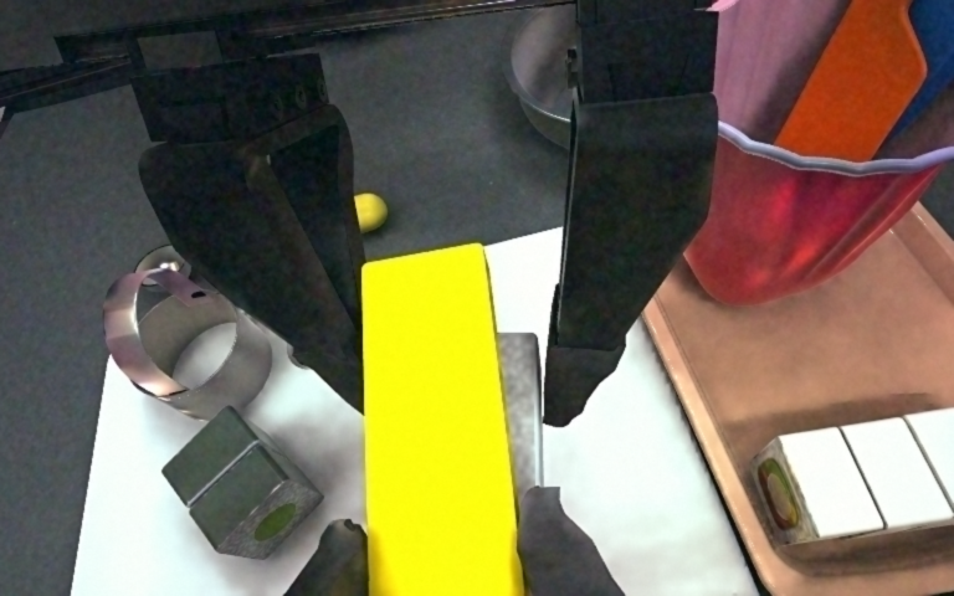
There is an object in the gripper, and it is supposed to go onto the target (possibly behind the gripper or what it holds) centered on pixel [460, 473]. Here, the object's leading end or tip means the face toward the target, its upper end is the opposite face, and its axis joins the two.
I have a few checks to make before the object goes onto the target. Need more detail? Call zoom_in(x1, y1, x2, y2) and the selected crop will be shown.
zoom_in(240, 146, 690, 596)
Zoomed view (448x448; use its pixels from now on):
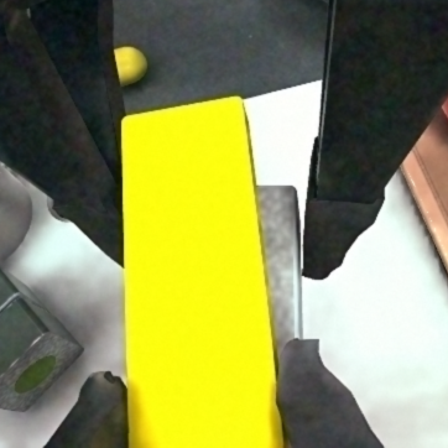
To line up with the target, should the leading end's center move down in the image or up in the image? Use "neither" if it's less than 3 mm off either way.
neither
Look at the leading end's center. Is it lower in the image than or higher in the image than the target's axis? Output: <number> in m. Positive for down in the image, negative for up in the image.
0.0001
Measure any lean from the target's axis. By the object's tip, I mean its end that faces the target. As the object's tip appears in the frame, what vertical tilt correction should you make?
Tip tilted down
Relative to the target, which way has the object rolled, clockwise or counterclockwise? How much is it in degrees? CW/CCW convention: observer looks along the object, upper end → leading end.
counterclockwise, 9°
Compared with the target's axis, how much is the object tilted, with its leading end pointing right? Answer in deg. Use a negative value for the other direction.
1
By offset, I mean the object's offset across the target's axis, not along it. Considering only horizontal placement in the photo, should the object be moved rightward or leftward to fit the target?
It should be moved leftward.
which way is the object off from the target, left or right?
right
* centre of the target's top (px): (219, 325)
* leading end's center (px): (206, 301)
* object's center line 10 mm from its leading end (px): (194, 292)
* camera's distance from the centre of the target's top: 12.9 cm
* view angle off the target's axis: 16°
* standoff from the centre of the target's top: 0.0208 m
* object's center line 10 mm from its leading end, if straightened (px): (195, 286)
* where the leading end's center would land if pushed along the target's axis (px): (223, 326)
